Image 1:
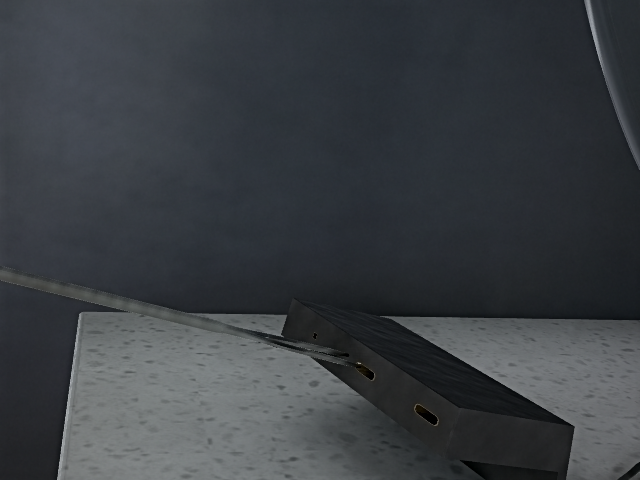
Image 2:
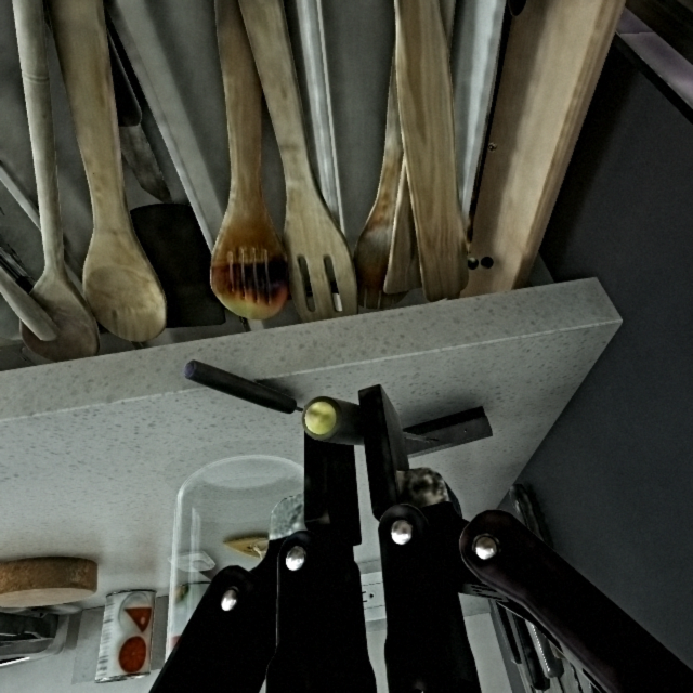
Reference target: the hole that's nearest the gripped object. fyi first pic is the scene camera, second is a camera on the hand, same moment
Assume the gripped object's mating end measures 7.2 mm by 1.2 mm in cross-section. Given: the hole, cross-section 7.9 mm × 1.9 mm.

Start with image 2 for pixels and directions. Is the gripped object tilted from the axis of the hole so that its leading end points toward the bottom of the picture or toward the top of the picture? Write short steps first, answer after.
Leading end at (433, 440)
50 mm back along its center line: (423, 438)
If it were straight, that would be at (423, 433)
The difference has a component of 4.8 px toward the bottom of the picture
At about 1.7 px/mm, that's 4.8 / 1.7 = 2.8 mm
Its rear end leans asin(2.8 / 50) = 3° that way, so its leading end points toward the top of the picture
So: up
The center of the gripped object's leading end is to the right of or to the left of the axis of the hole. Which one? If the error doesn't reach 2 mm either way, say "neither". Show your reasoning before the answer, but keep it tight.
Leading end at (433, 440), hole at (430, 440)
Gap along the axis ≈ 2.2 mm
Pushed straight in, it lands at (434, 441)
Its miss has a component of 3.8 px right
Scale that way ≈ 1.44 px/mm
Offset = 3.8 / 1.44 = 2.6 mm
So: right
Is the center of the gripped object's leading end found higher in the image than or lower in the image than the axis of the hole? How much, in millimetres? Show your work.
Leading end at (433, 440), hole at (430, 440)
Gap along the axis ≈ 2.2 mm
Pushed straight in, it lands at (434, 441)
Its miss has a component of 1.1 px toward the bottom of the picture
Scale that way ≈ 1.45 px/mm
Offset = 1.1 / 1.45 = 0.8 mm
So: 0.8 mm lower
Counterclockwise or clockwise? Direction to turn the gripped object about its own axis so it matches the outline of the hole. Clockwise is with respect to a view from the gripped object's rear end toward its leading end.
counterclockwise
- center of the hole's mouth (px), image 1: (365, 371)
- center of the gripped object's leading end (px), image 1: (354, 360)
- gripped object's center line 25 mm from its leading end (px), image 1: (265, 338)
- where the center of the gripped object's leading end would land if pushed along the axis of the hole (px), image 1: (361, 362)
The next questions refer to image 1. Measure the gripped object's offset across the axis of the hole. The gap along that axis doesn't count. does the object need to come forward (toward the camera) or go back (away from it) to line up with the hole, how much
forward, 2.0 mm
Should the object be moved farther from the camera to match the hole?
No
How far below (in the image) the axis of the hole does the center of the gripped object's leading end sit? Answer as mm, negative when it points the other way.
-1.9
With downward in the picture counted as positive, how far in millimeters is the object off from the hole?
-1.9 mm
